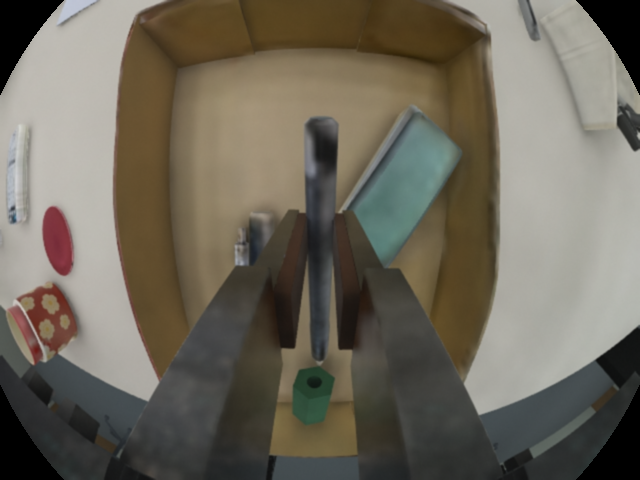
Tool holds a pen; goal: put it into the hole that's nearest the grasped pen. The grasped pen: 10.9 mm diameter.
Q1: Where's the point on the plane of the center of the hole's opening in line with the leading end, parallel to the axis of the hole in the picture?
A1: x=317, y=378
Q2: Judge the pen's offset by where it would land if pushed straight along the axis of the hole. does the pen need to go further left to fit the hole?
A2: yes
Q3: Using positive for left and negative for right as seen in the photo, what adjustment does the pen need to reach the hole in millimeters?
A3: +2 mm
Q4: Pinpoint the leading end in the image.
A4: x=319, y=365
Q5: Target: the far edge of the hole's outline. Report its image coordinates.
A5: x=315, y=376
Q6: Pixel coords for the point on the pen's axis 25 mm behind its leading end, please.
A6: x=319, y=351
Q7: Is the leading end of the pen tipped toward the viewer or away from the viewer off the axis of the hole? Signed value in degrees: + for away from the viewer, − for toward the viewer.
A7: +15
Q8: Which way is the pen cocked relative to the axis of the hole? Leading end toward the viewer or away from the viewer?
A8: away
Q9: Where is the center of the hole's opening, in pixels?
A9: x=314, y=382
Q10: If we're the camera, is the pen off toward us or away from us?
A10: away from us
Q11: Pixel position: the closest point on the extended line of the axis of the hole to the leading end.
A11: x=316, y=369
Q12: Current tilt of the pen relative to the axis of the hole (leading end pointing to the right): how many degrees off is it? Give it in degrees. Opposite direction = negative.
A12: +3
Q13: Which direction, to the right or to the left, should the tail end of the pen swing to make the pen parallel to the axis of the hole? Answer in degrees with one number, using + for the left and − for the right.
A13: -3
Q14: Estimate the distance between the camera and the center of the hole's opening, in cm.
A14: 19.6 cm
